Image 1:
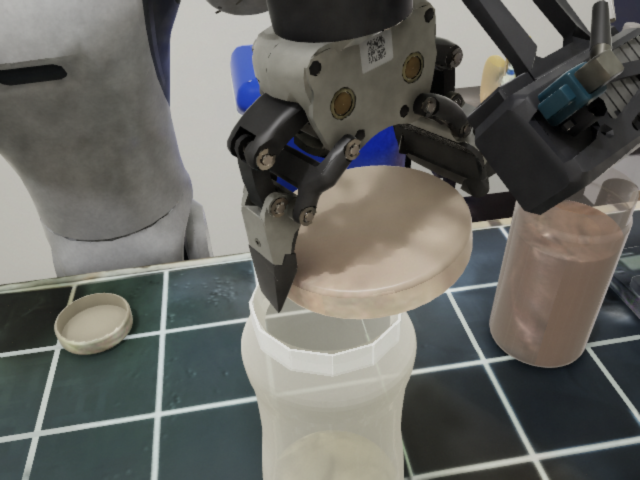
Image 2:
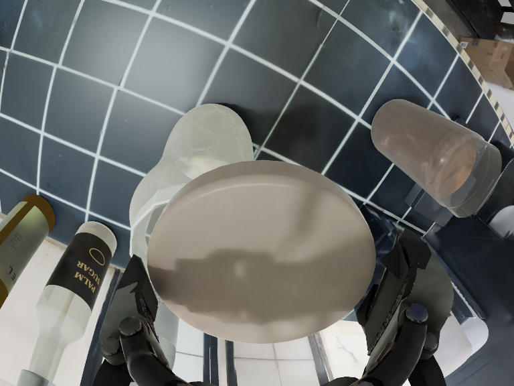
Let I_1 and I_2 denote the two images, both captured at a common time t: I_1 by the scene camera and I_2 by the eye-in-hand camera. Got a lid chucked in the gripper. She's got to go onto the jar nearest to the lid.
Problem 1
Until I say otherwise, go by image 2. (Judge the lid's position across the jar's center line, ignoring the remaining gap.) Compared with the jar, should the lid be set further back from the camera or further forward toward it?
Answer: Further back
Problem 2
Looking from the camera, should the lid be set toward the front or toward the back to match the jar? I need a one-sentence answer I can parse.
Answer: It should be set toward the back.
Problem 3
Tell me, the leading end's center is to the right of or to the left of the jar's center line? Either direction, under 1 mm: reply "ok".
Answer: Right
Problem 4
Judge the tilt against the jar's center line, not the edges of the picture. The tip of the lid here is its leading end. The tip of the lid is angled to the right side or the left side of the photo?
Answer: It is angled to the right side.
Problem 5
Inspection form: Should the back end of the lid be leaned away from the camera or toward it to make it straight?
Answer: The back end should be leaned 3° away from the camera.
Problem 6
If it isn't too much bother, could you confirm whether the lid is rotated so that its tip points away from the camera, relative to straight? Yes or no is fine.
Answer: Yes
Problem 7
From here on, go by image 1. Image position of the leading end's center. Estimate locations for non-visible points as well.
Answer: [368, 246]
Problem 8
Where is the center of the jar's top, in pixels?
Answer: [326, 297]
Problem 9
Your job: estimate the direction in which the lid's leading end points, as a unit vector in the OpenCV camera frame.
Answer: [0.16, 0.77, 0.62]
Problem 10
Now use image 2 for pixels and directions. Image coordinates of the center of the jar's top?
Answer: [197, 257]
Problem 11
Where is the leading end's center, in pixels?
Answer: [261, 261]
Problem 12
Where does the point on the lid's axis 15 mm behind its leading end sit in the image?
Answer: [261, 282]
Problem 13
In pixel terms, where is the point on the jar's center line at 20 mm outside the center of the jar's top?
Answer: [195, 285]
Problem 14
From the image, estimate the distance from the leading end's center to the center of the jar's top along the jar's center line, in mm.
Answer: 12 mm
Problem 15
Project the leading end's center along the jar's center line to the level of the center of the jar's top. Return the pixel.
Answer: [258, 244]
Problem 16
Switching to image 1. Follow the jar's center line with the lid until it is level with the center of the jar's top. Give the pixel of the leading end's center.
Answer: [367, 264]
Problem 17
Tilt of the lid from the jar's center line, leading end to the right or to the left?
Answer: Right
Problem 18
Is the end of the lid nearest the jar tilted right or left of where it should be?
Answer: right
